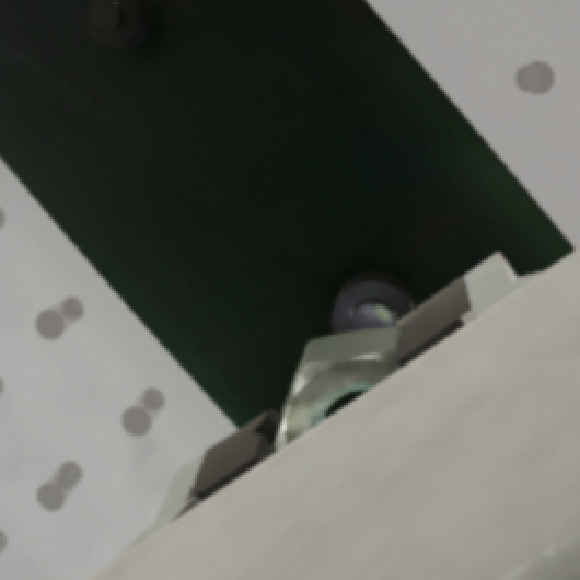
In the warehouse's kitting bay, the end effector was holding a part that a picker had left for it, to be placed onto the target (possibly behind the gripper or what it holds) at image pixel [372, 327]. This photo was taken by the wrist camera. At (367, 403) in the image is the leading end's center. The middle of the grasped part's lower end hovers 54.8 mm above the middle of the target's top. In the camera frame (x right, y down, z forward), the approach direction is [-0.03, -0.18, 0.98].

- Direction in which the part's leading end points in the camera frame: [-0.04, -0.27, 0.96]
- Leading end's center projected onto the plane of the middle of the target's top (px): (375, 314)
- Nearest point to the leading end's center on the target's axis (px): (363, 421)
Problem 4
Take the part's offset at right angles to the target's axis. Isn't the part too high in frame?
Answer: Yes
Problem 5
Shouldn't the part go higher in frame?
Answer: No
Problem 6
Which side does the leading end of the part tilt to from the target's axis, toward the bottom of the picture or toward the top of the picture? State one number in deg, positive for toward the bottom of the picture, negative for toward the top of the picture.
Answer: -5
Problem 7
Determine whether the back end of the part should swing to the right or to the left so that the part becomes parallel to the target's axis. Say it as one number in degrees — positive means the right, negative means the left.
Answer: -1
